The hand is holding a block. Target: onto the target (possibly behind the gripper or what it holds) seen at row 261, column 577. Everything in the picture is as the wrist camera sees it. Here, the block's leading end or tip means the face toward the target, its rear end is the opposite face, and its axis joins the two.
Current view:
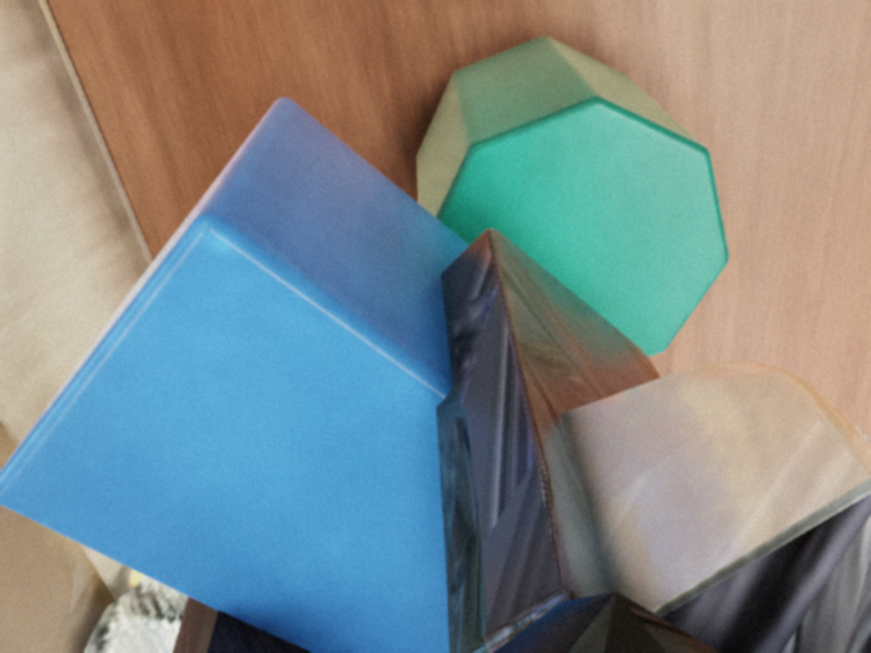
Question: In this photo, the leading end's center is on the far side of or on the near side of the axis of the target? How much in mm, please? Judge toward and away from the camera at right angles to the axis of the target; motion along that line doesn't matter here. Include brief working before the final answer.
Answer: Leading end at [427, 368], target at [577, 261]
Gap along the axis ≈ 16.0 mm
Pushed straight on, it lands at [424, 298]
Its miss has a component of 1.4 px to the far side
Scale that way ≈ 6.79 px/mm
Offset = 1.4 / 6.79 = 0.2 mm
Answer: 0.2 mm to the far side

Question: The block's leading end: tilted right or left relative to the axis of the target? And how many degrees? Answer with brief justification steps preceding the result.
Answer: Leading end at [427, 368]
20 mm back along its center line: [430, 498]
If it were straight, that would be at [432, 498]
The difference has a component of 1.9 px left
At about 11.18 px/mm, that's 1.9 / 11.18 = 0.2 mm
Its rear end leans asin(0.2 / 20) = 1° that way, so its leading end points right
Answer: 1° right

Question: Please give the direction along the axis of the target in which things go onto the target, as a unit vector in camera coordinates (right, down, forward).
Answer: [-0.03, -0.52, 0.85]

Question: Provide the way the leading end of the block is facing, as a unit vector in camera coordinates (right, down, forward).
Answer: [-0.02, -0.52, 0.85]
